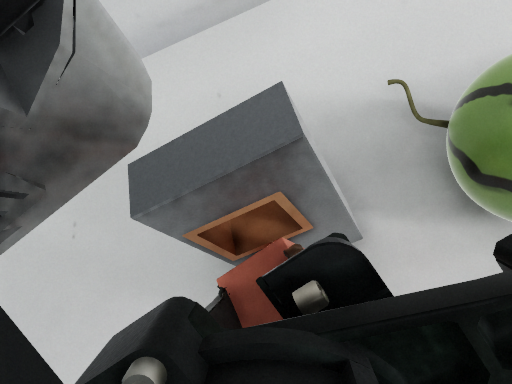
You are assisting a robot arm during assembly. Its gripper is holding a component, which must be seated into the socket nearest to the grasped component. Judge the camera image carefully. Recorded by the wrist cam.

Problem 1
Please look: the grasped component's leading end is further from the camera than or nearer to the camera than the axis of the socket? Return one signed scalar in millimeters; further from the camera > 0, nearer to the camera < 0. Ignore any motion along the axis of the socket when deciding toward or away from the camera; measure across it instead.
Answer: +14.3
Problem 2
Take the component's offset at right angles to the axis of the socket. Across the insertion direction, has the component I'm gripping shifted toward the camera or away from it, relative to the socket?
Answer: It has shifted away from the camera.
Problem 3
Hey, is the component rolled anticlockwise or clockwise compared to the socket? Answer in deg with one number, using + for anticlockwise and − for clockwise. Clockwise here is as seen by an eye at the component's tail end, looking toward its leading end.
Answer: +2
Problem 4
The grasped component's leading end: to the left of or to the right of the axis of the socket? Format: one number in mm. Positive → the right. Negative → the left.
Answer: +0.9
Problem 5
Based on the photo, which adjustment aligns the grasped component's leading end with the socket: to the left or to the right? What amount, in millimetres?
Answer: left, 0.9 mm
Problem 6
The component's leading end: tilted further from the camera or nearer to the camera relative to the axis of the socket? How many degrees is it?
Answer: nearer, 3 degrees
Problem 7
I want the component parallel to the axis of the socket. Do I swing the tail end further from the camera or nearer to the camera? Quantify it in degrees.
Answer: nearer, 3 degrees
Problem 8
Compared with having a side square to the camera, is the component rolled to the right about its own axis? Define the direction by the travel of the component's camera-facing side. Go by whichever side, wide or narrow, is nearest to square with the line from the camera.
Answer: no
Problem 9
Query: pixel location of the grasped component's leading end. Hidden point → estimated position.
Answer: (263, 262)
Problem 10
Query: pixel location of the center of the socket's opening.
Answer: (253, 231)
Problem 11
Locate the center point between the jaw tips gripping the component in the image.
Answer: (270, 282)
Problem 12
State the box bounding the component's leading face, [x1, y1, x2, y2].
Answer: [215, 236, 304, 283]
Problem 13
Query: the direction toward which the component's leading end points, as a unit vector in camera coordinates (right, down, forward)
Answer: [-0.44, -0.78, 0.45]
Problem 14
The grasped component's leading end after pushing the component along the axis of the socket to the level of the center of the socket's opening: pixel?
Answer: (258, 243)
